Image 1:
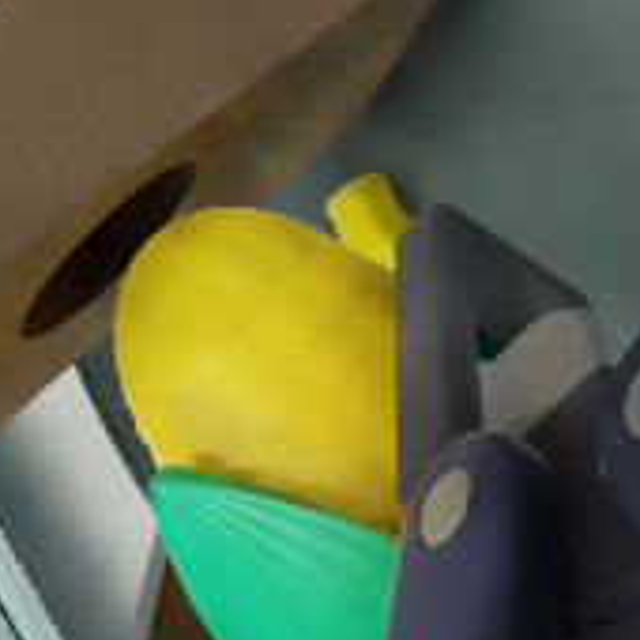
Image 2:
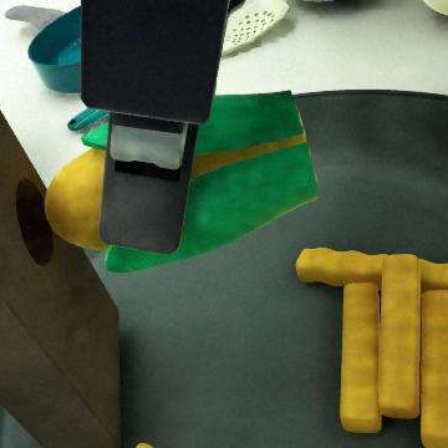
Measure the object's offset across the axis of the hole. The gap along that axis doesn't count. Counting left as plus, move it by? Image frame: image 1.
3 mm
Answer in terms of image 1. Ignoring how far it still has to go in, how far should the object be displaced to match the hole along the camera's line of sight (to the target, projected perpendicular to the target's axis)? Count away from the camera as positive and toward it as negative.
+2 mm
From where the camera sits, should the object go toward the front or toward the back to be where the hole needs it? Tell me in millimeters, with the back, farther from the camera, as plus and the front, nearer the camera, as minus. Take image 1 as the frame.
+2 mm
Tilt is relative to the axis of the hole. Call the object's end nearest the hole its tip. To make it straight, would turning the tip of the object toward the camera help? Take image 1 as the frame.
Yes
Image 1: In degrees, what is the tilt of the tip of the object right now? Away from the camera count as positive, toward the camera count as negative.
+3°
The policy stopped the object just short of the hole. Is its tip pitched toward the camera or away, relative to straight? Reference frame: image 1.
Its tip is pitched away from the camera.
